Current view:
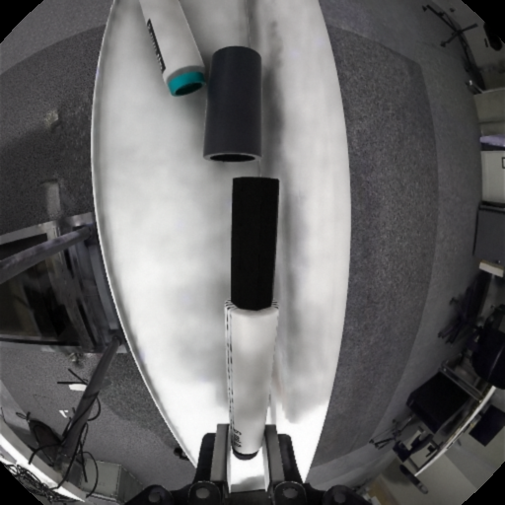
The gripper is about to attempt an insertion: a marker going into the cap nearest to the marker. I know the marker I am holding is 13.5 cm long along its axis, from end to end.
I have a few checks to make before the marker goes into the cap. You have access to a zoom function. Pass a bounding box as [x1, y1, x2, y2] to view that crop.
[100, 90, 370, 360]
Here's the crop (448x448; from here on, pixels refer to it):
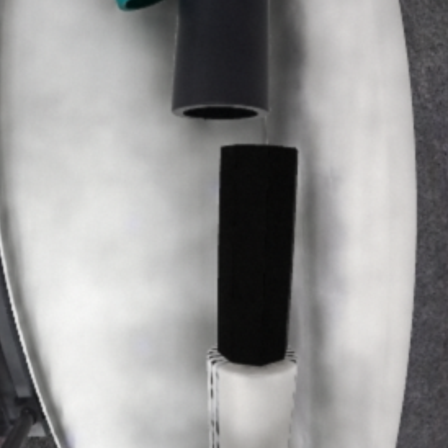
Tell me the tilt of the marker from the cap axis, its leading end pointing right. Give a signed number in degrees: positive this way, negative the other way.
1
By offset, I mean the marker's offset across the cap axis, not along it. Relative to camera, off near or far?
Near
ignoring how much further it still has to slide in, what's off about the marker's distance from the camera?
it's too close
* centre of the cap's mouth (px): (220, 111)
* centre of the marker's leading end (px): (260, 148)
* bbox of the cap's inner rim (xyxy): [182, 104, 258, 117]
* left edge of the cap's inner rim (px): (182, 112)
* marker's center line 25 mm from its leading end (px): (255, 287)
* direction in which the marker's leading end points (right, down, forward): [0.03, -0.97, -0.23]
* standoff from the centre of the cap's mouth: 8.4 mm
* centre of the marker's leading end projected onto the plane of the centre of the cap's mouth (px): (261, 101)
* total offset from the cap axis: 13.1 mm
